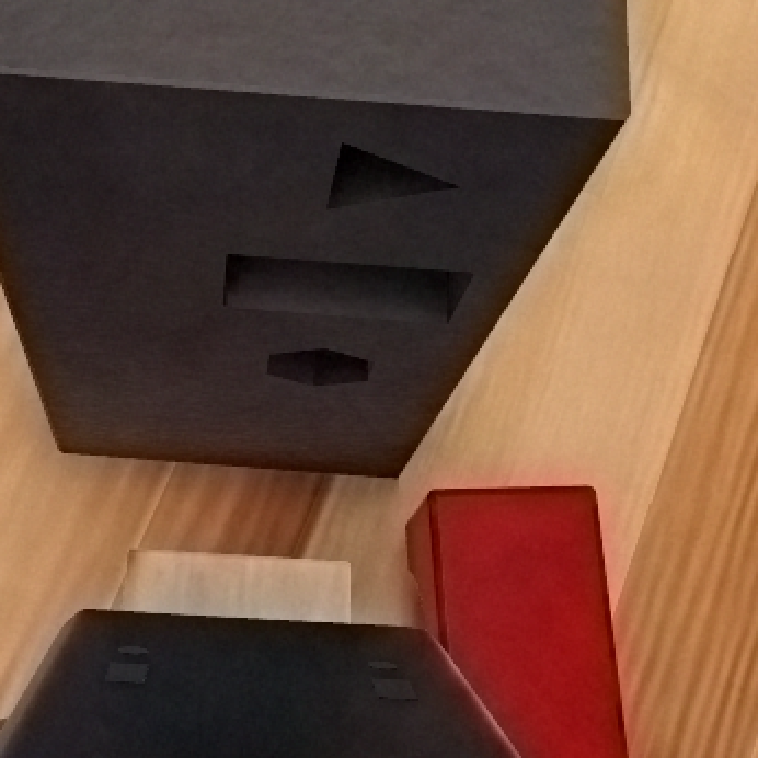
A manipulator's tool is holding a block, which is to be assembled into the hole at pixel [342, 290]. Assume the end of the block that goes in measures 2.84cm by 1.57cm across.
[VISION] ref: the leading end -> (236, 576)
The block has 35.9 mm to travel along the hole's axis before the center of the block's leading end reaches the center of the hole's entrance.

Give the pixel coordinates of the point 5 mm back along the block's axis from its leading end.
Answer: (234, 611)
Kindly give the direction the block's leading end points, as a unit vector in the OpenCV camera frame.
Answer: [0.06, -0.80, 0.60]
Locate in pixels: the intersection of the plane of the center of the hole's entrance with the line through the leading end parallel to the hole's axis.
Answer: (253, 321)
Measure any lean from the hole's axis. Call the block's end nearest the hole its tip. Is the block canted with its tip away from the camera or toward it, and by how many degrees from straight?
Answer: Tip away from the camera, 17°
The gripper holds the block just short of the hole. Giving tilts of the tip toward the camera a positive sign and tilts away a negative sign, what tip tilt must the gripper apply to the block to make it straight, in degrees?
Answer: +17°
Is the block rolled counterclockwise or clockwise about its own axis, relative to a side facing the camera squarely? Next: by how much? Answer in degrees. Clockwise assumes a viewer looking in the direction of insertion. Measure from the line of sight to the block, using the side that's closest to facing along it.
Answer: clockwise, 1°
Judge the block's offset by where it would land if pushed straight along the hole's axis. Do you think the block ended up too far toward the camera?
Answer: No
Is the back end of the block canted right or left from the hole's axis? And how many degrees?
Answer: right, 1°
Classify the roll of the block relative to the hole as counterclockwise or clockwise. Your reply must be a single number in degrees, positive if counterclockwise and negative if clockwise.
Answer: 1
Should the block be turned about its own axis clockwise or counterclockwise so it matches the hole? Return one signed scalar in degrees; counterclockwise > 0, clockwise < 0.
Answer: -1
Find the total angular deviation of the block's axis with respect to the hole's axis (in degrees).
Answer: 17°
